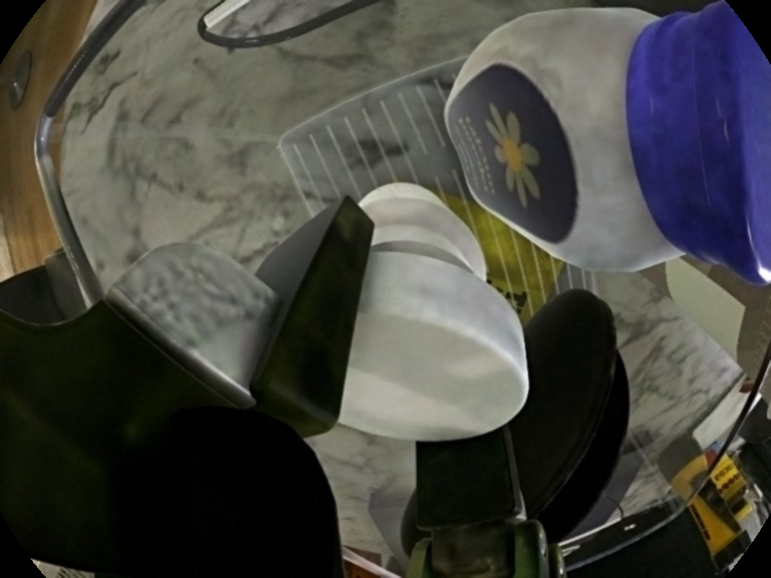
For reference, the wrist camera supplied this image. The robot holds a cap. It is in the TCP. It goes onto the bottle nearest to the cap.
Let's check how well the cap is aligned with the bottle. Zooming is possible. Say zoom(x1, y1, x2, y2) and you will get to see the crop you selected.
zoom(260, 190, 600, 530)
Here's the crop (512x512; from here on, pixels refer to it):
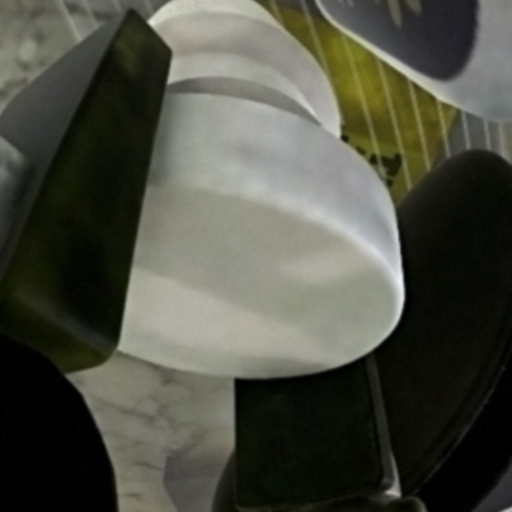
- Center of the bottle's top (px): (215, 206)
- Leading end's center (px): (213, 236)
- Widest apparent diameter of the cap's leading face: 355 px
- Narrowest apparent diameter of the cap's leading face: 219 px
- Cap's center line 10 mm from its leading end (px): (199, 304)
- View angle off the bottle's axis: 31 deg
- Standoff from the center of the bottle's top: 11.0 mm
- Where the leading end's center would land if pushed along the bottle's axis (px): (213, 195)
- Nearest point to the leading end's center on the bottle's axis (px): (215, 248)
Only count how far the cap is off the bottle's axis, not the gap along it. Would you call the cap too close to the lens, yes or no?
Yes
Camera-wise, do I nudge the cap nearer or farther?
farther
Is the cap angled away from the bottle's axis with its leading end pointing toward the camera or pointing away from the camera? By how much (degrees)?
Toward, 20 deg
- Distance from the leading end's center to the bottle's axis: 1.9 mm
